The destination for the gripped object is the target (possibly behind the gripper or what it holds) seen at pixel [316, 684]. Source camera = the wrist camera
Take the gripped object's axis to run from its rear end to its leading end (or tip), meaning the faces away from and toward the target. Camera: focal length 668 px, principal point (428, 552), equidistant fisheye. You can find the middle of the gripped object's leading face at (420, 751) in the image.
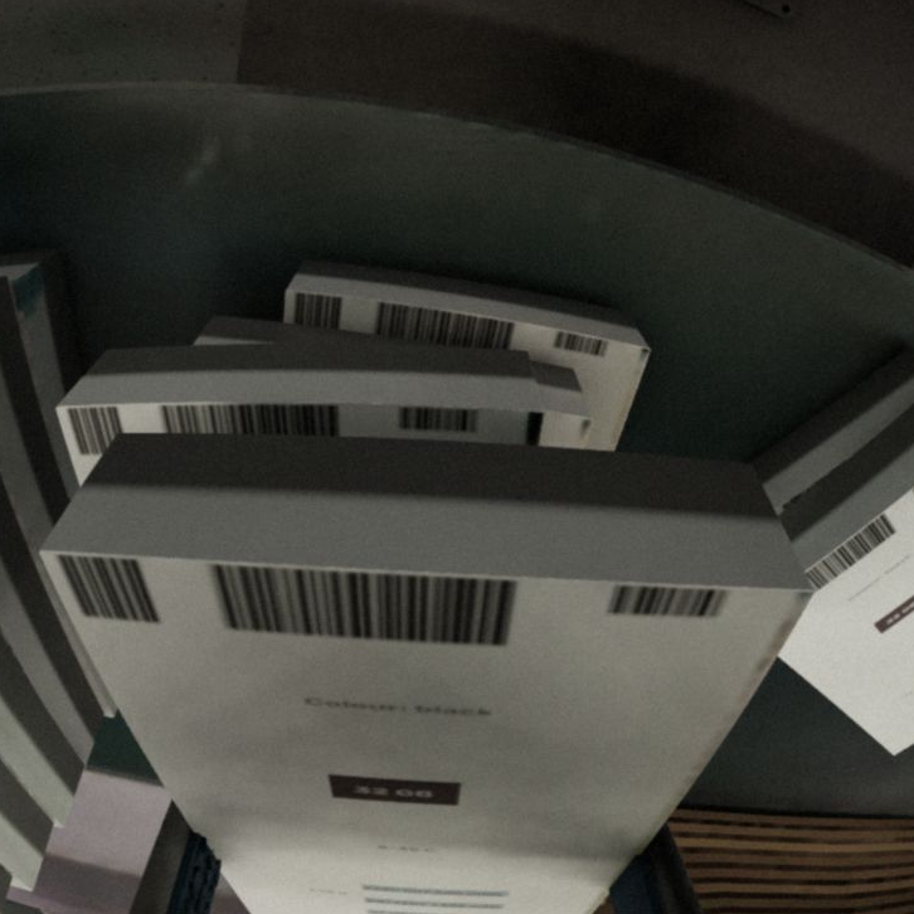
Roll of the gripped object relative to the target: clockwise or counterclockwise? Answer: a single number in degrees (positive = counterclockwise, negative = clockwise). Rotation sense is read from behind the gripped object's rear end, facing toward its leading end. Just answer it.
0
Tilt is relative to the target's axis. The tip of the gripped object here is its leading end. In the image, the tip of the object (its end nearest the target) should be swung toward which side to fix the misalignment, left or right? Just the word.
left
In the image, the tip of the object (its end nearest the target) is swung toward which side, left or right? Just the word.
right
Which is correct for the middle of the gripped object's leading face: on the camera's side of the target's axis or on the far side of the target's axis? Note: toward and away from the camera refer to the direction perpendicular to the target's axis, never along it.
Camera's side
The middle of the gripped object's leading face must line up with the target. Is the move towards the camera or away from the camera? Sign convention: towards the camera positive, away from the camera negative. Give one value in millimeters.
-11.0
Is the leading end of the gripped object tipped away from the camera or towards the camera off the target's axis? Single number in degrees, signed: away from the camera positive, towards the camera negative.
-1
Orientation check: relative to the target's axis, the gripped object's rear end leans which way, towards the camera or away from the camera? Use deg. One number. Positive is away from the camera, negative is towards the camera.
1
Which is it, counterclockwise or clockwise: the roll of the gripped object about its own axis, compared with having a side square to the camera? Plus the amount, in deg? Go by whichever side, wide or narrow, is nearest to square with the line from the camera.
Counterclockwise, 1°
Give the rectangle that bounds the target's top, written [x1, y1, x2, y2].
[51, 406, 546, 823]
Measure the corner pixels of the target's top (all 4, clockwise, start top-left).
(51, 406), (546, 409), (471, 823), (213, 807)
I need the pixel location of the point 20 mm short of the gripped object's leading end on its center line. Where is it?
(415, 838)
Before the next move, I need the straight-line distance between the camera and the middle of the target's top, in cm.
16.4 cm
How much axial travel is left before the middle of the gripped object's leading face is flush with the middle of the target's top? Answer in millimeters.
22.8 mm
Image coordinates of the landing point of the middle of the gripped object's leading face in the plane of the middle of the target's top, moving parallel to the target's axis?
(423, 666)
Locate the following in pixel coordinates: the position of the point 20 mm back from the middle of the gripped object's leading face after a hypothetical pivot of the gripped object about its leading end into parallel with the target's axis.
(418, 837)
